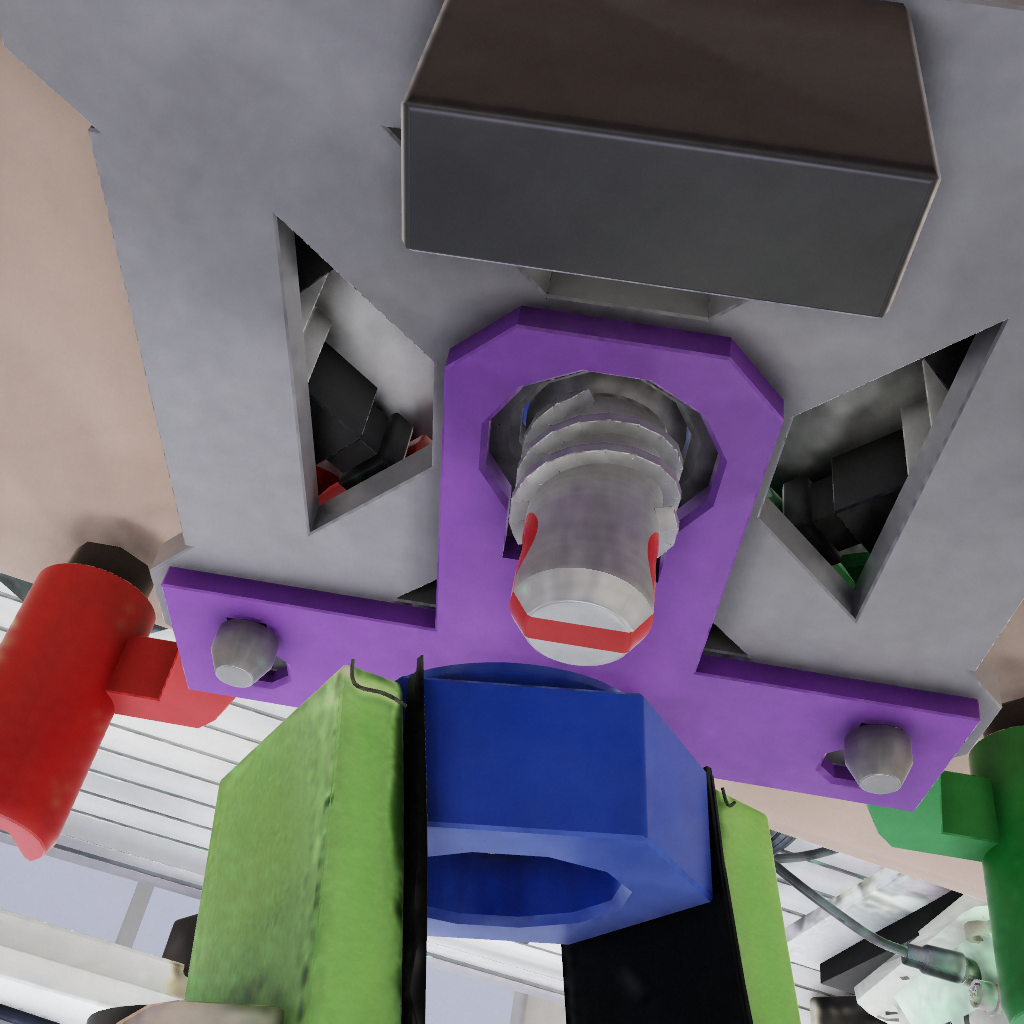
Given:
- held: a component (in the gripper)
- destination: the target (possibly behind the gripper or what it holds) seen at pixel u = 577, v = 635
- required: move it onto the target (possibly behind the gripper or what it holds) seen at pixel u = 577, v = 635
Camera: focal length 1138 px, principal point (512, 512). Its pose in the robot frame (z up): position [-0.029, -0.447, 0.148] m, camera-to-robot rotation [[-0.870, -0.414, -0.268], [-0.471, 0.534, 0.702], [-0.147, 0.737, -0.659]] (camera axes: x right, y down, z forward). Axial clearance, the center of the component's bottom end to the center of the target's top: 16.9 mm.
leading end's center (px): (505, 722)
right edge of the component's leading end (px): (652, 729)
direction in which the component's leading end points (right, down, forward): [0.04, -0.83, 0.56]
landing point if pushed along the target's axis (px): (529, 583)
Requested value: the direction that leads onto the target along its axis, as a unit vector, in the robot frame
[0.00, 0.00, -1.00]
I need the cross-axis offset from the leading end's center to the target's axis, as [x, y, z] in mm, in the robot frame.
[-8.6, 4.5, 0.0]
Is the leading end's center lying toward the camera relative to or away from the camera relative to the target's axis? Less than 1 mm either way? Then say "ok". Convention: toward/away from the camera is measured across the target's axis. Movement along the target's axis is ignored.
toward
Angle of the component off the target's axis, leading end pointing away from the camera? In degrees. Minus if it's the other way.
-8
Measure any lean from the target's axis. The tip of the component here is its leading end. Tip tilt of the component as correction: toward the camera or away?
As correction, the tip should be tilted 8° away from the camera.
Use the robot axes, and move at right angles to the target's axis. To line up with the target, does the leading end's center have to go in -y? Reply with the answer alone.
no
